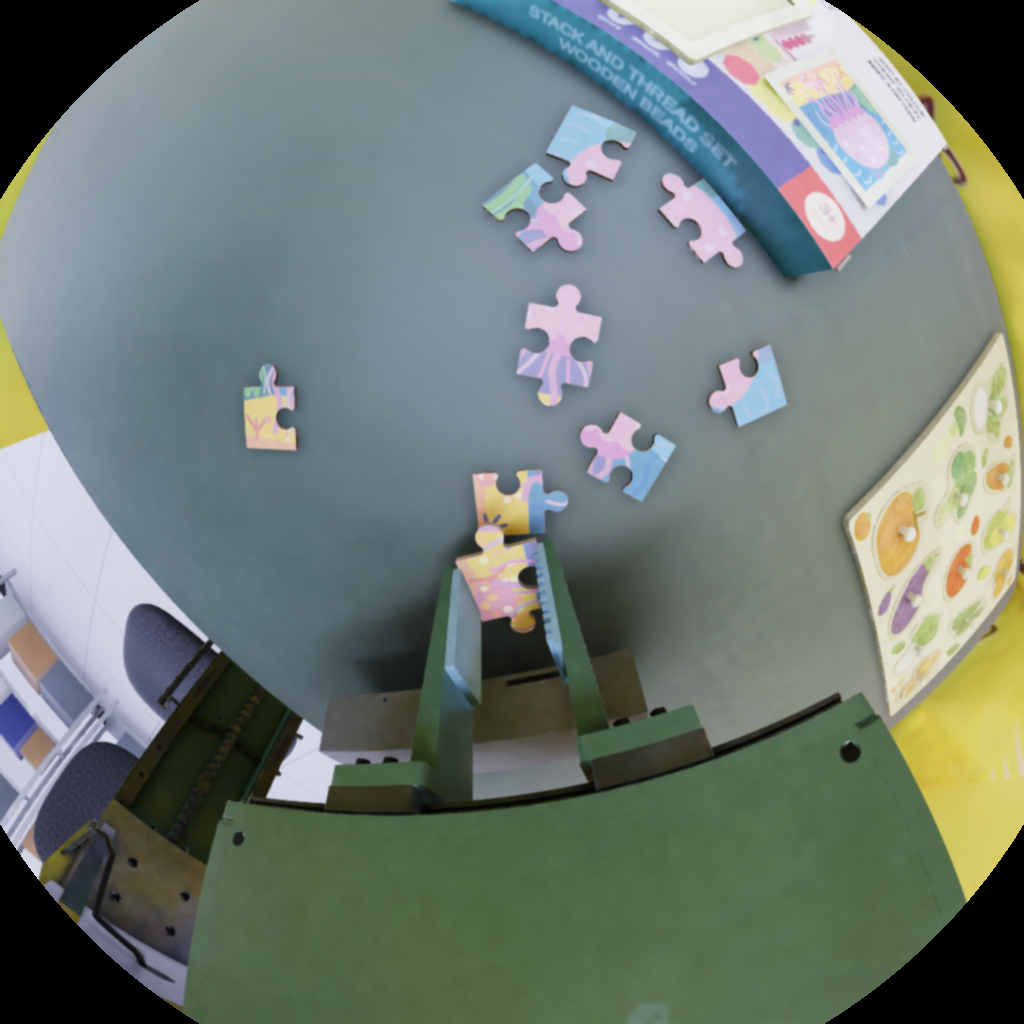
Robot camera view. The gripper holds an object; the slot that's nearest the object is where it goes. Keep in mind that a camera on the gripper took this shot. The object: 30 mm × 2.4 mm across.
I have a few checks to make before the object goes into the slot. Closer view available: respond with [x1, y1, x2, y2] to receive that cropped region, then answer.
[450, 490, 710, 750]
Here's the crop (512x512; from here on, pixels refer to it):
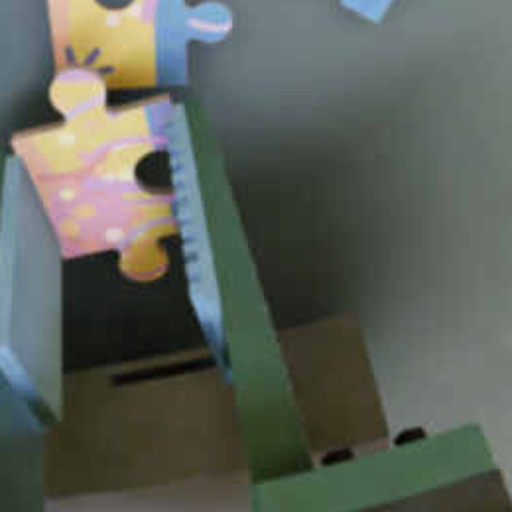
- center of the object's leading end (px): (150, 276)
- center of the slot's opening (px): (176, 369)
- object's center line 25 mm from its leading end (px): (114, 184)
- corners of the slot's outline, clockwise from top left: (109, 375), (243, 349), (245, 360), (110, 387)
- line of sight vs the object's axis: 49 degrees
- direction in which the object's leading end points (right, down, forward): [0.29, 0.86, 0.43]
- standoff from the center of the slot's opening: 23.4 mm
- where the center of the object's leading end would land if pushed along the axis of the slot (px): (174, 330)
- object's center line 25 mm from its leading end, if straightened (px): (117, 204)
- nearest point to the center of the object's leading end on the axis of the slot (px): (151, 318)

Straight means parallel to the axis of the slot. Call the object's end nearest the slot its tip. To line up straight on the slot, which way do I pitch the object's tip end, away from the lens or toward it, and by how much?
Away from the lens, 13°

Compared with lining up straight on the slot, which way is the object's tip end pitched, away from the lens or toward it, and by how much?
Toward the lens, 13°

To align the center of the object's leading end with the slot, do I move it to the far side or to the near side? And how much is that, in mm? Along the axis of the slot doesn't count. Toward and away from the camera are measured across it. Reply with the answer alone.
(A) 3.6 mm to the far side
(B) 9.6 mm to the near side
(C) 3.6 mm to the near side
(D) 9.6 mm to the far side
B

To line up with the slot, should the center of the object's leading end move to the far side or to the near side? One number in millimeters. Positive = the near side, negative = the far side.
9.6

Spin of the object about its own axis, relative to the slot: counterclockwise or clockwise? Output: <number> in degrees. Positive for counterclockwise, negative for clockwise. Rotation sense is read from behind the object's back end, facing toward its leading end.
0

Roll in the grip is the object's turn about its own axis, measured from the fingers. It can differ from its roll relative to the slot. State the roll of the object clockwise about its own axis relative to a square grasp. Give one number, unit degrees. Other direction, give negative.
1
